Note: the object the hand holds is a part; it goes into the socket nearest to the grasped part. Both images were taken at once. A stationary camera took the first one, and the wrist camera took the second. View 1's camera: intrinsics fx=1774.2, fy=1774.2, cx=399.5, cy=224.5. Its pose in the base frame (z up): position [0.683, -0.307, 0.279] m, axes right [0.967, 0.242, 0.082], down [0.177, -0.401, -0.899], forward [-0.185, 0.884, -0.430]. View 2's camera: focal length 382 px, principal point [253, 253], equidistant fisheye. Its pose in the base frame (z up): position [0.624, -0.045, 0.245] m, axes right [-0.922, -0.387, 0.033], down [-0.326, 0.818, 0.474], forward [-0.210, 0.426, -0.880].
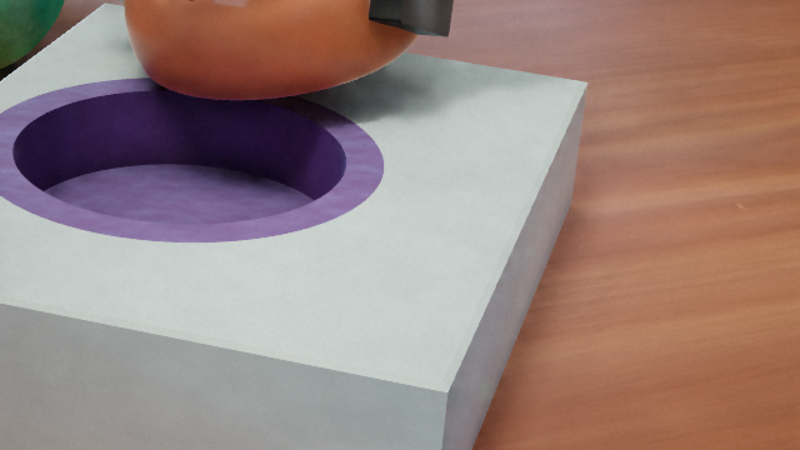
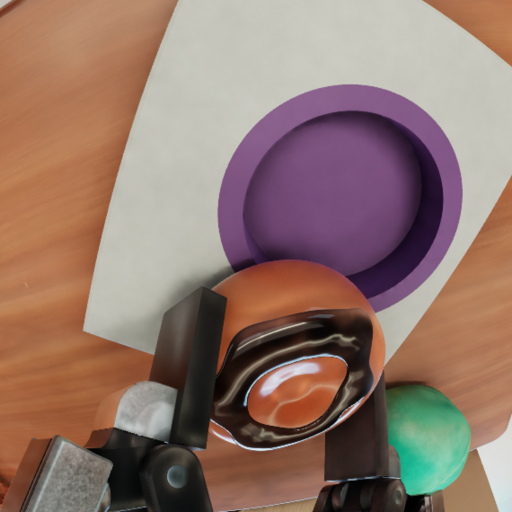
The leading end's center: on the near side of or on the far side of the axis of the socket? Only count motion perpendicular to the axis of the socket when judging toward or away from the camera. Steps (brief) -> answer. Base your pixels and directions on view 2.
View 2: leading end at [272, 337], socket at [349, 217]
View 1: leading end at [282, 46], socket at [181, 151]
Let g be the gap along the axis, d the offset away from view 2's camera, and s the offset to the right in view 2
s ≈ -32.8 mm
In view 2 it looks 18.8 mm out along the axis: 0.47 g + 0.84 d + 0.28 s = 18.8
In view 1 it looks 22.5 mm out along the axis: 0.92 g + 0.37 d - 0.15 s = 22.5
Solving: g = 7.4 mm, d = 29.2 mm
Final answer: far side
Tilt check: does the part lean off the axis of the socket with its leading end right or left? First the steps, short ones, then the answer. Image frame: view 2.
Leading end at [272, 337]
20 mm back along its center line: [292, 382]
If it were straight, that would be at [278, 384]
The difference has a component of 13.6 px right
At about 3.57 px/mm, that's 13.6 / 3.57 = 3.8 mm
Its rear end leans asin(3.8 / 20) = 11° that way, so its leading end points left
Final answer: left
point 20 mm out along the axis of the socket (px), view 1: [184, 51]
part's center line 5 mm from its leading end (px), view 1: [278, 23]
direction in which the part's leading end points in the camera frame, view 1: [0.12, 0.88, 0.46]
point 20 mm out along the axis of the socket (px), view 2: [369, 249]
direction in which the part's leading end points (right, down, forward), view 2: [-0.23, -0.46, 0.86]
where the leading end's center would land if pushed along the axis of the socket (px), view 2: [271, 322]
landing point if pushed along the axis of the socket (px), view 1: [280, 80]
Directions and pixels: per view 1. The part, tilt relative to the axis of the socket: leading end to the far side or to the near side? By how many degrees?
1° to the far side
